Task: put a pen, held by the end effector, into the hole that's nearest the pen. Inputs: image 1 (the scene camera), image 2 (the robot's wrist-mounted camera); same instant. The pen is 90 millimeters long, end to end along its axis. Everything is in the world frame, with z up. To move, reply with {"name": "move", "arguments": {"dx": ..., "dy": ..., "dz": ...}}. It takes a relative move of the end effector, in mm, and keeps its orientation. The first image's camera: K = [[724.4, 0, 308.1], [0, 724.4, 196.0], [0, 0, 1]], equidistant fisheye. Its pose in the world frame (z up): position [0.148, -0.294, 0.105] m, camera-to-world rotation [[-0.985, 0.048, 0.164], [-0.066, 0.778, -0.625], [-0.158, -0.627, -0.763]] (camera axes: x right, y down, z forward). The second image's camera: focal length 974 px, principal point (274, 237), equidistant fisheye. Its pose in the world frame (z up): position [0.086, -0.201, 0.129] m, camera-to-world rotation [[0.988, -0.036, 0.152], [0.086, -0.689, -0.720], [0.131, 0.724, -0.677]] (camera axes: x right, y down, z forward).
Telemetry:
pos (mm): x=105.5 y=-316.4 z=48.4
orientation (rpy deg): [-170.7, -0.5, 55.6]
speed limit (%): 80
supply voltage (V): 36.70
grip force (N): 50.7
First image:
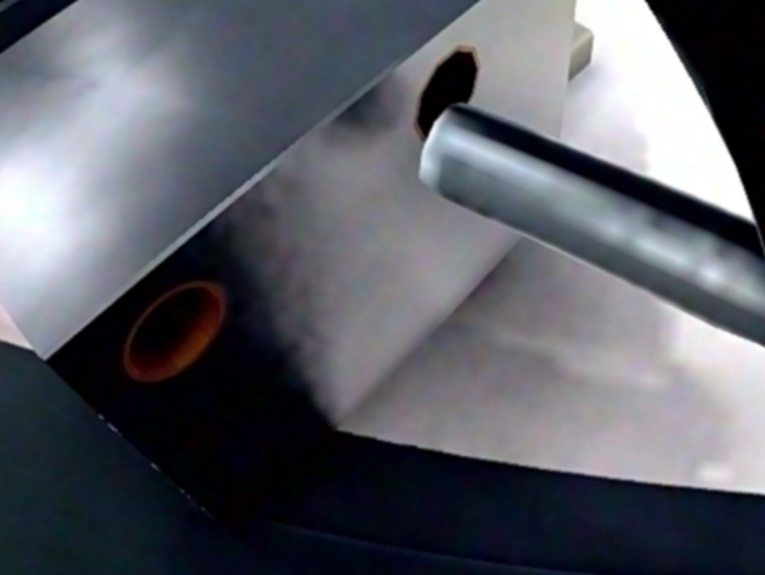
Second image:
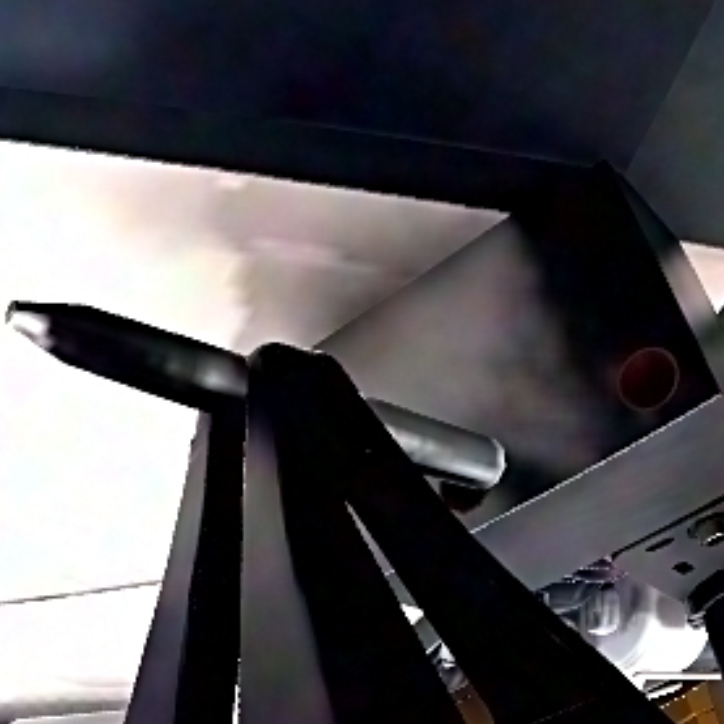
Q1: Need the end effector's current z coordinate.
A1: 48.4

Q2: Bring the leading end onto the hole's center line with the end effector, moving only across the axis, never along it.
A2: {"name": "move", "arguments": {"dx": -4.9, "dy": -5.4, "dz": -1.3}}
